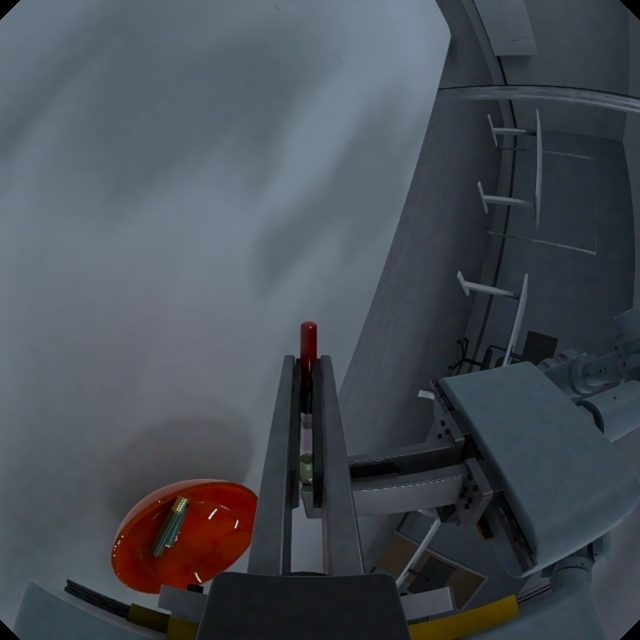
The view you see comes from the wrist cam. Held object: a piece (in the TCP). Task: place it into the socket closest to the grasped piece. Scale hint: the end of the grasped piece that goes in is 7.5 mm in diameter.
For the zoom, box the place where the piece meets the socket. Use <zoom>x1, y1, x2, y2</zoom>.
<zoom>260, 400, 360, 500</zoom>
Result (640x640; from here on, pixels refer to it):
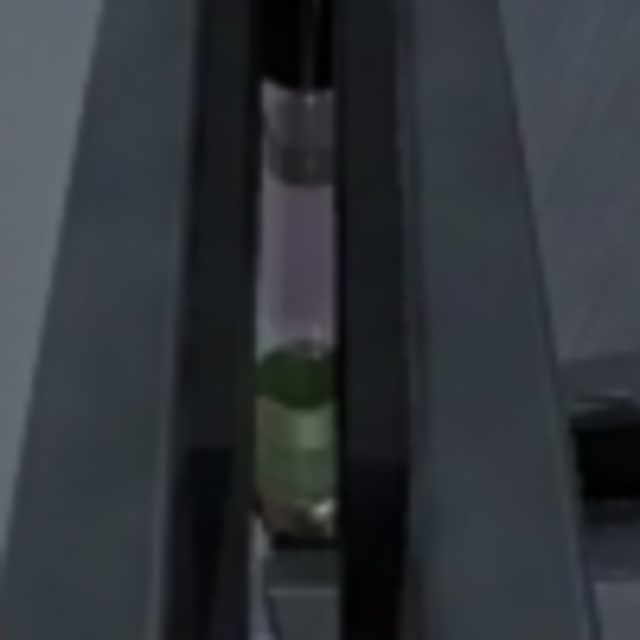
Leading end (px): x=308, y=331
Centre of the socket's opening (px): x=301, y=375
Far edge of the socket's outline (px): x=296, y=342
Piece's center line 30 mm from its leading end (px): x=308, y=51
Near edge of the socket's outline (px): x=306, y=409
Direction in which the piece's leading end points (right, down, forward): [-0.02, 0.91, 0.41]
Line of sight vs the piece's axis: 40.6°
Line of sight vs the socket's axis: 40.9°
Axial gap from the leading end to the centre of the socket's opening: 3 mm
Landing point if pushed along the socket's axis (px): x=311, y=354
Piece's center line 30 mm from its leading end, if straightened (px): x=269, y=46
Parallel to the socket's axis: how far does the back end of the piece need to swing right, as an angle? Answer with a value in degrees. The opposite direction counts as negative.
-4.9
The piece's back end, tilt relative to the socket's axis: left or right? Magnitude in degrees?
Right, 4.9°
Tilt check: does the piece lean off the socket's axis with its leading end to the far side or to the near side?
Far side
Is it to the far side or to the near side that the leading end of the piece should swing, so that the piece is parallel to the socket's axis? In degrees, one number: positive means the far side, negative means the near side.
-1.8
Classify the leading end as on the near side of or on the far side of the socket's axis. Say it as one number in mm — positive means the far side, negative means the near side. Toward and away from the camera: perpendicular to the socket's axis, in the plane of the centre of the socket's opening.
2
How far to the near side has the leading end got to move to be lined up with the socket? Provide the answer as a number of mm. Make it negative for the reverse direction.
2
